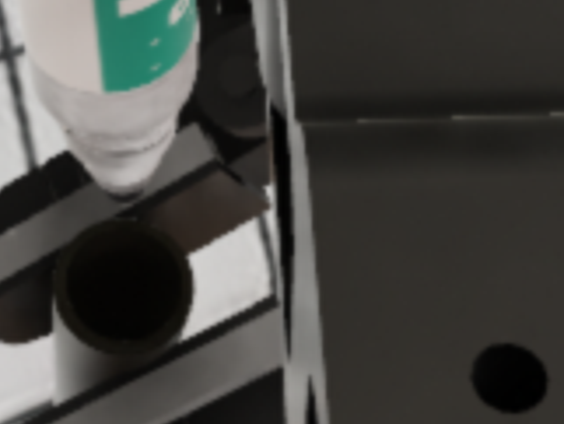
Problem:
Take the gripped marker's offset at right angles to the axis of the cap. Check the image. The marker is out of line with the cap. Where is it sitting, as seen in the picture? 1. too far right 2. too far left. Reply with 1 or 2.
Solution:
2
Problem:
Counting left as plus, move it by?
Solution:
-1.1 mm
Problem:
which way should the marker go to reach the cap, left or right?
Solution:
right
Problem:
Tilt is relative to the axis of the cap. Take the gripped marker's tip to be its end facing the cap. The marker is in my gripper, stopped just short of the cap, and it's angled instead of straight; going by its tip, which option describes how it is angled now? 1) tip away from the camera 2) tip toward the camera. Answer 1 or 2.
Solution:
2
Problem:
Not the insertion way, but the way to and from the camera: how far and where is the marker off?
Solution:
4.2 mm too far from the camera
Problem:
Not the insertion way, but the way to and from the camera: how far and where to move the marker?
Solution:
4.2 mm closer to the camera
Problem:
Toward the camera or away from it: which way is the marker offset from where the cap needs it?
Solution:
Away
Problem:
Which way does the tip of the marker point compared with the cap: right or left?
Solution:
Right
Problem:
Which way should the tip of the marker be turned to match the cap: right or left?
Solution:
Left
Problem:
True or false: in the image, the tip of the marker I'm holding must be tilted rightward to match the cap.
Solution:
False
